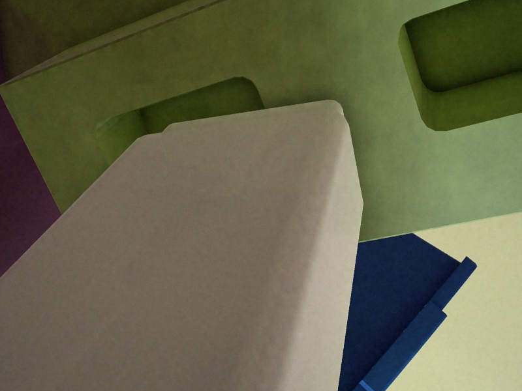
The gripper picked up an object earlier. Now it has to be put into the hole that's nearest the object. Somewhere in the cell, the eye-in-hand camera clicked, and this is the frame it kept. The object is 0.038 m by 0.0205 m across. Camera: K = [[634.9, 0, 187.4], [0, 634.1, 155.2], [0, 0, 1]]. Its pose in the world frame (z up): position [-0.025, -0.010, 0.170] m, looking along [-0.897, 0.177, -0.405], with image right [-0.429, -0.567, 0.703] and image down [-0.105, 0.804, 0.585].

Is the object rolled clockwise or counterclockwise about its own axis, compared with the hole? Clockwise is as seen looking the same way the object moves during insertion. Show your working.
Across its leading end, its midline runs from (174, 162) to (348, 140)
Matched to the hole, that would run from (178, 173) to (345, 128)
So it's rolled about 8° clockwise
Answer: Clockwise

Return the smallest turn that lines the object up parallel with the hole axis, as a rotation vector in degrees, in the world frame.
[-1, 1, 1]

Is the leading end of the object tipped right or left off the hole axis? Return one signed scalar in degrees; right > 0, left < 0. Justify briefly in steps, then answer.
Leading end at (256, 152)
50 mm back along its center line: (167, 320)
If it were straight, that would be at (160, 320)
The difference has a component of 7.6 px right
At about 8.12 px/mm, that's 7.6 / 8.12 = 0.9 mm
Its back end leans asin(0.9 / 50) = 1° that way, so its leading end points left
Answer: -1

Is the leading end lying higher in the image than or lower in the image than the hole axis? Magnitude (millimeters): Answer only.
6.6 mm higher

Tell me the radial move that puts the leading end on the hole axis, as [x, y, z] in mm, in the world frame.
[-0.2, 14.1, -13.4]

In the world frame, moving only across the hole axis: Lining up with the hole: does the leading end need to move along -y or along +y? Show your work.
Move right ≈ -18.3 mm, along [-0.16, -0.48, 0.86]
Move down in the image ≈ 6.6 mm, along [-0.48, 0.80, 0.36]
y: -18.3 × -0.48 + 6.6 × 0.8 = 14.1 mm
Answer: +y
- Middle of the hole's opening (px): (185, 146)
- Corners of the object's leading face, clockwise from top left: (163, 124), (340, 97), (356, 182), (184, 199)
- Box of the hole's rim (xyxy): [89, 71, 288, 209]
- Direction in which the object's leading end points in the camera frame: [0.30, -0.40, 0.86]
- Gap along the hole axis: 12.3 mm
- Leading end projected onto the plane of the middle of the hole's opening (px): (270, 128)
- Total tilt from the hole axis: 1°
